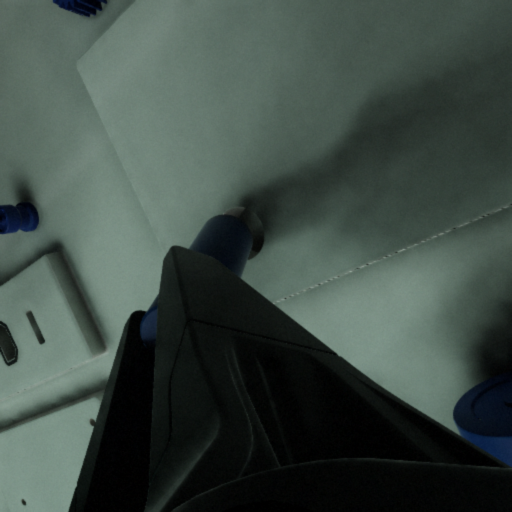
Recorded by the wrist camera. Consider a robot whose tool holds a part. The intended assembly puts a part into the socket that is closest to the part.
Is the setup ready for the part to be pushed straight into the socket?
No. Swing the part's back end 18.8 degrees toward the top of the picture and 13.1 degrees further from the camera, pivoting on its leading end. Then guide it straight in.
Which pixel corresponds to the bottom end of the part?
(226, 238)
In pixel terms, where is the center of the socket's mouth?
(239, 234)
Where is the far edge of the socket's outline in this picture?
(218, 240)
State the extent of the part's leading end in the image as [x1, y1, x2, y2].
[201, 213, 252, 262]
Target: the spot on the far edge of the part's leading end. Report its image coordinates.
(204, 247)
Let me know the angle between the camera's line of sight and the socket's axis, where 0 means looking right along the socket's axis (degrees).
30.2
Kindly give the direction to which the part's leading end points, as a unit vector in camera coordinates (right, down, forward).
[0.14, -0.43, 0.89]
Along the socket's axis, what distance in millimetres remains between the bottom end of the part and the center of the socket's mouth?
8.0 mm
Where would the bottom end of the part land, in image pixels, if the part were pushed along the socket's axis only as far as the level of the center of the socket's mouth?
(239, 234)
